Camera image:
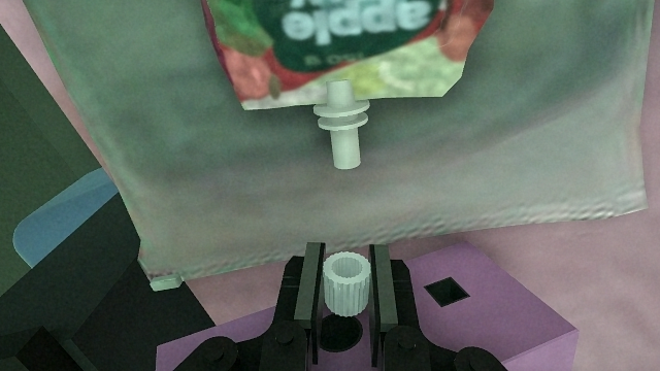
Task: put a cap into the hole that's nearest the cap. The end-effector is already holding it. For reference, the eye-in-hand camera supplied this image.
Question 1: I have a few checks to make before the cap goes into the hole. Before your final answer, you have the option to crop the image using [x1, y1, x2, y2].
[270, 220, 400, 350]
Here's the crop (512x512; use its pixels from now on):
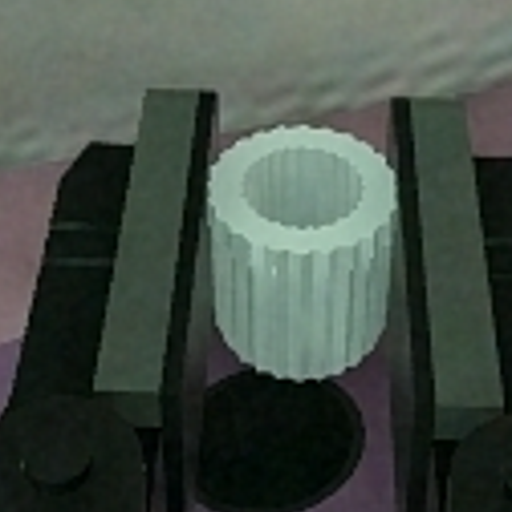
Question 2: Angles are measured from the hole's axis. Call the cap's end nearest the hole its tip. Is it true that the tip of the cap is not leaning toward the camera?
Yes
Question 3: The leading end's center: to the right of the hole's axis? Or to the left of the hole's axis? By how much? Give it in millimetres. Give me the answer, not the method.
4.9 mm right
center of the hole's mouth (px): [266, 438]
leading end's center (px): [300, 325]
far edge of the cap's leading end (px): [290, 266]
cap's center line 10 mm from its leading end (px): [301, 246]
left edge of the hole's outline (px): [180, 453]
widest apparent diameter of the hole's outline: 174 px
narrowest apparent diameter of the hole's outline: 133 px
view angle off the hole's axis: 44°
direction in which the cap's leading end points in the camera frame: [0.01, 0.87, 0.49]
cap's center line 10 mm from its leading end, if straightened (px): [287, 243]
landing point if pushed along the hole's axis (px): [316, 436]
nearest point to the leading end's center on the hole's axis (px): [247, 327]
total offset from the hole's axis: 5.0 mm
